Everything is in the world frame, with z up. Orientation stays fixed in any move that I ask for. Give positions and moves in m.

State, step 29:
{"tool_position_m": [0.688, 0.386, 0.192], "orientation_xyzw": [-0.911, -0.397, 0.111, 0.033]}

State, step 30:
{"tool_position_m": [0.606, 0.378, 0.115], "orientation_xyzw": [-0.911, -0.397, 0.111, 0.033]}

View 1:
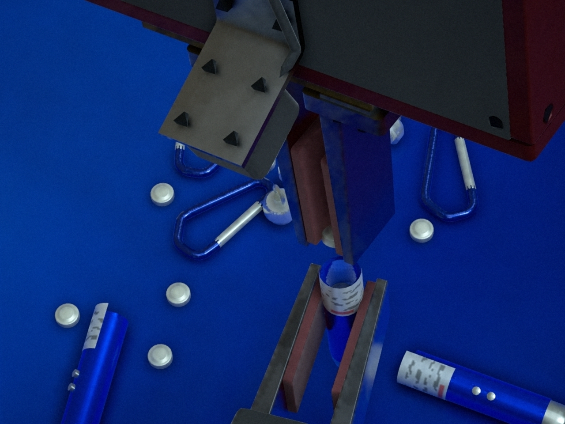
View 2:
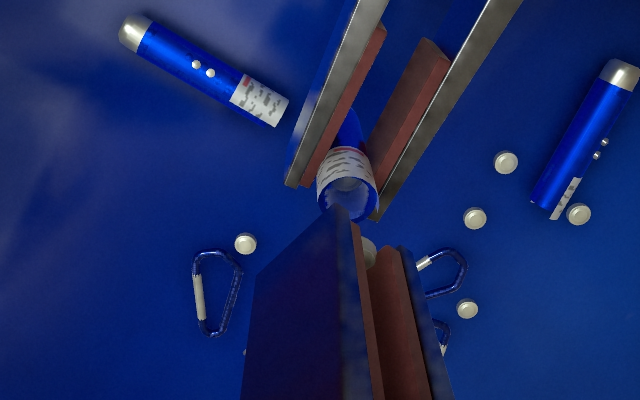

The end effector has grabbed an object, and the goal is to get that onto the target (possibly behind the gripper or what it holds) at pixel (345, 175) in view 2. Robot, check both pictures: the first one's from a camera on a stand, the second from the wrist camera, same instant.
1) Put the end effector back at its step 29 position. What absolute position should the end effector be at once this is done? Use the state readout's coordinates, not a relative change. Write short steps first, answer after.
Now at [0.606, 0.378, 0.115]
Move by [0.082, 0.008, 0.077]
x: 0.606 + 0.082 = 0.688
y: 0.378 + 0.008 = 0.386
z: 0.115 + 0.077 = 0.192
=> [0.688, 0.386, 0.192]
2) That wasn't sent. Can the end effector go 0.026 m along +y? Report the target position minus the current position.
[0.000, 0.026, 0.000]
